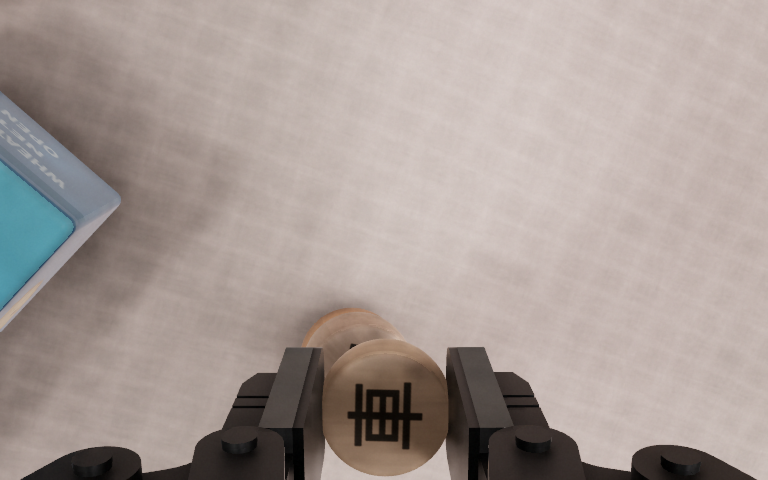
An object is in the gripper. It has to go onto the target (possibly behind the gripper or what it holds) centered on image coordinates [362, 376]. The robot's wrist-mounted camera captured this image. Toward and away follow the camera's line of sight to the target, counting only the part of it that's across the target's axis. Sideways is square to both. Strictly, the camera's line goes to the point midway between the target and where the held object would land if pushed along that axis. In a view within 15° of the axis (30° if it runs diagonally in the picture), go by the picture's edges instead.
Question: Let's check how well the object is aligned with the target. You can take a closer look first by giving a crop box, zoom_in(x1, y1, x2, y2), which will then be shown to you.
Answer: zoom_in(240, 210, 510, 480)
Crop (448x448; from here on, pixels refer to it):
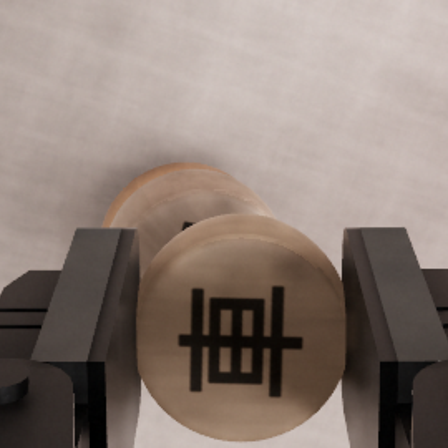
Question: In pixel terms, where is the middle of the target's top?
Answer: (202,276)
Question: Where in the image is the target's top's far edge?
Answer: (241,348)
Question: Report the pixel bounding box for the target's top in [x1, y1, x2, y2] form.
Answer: [112, 189, 290, 359]
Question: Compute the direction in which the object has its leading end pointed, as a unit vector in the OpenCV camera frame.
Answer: [0.00, -0.14, 0.99]
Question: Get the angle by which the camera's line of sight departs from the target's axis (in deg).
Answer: 24 degrees
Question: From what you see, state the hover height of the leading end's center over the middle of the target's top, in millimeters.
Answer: 22 mm
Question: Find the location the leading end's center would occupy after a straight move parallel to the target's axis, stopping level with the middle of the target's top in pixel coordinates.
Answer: (205,245)
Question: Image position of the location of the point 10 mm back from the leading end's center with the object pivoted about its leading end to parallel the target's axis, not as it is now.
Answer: (260,346)
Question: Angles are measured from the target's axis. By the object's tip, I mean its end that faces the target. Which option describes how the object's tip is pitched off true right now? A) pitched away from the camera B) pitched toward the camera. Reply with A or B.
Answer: A
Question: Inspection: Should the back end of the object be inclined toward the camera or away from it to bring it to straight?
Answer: The back end should be inclined 10° away from the camera.
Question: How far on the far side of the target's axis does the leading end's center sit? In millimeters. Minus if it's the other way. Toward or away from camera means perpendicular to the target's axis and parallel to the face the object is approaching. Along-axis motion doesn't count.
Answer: -4
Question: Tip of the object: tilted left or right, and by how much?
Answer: Right by 9°
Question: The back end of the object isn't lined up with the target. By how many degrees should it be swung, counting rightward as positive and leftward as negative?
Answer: +9°
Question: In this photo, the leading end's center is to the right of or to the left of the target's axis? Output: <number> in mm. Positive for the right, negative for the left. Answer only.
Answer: 2
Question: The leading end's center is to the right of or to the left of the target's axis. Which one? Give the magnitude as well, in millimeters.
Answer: right, 2 mm
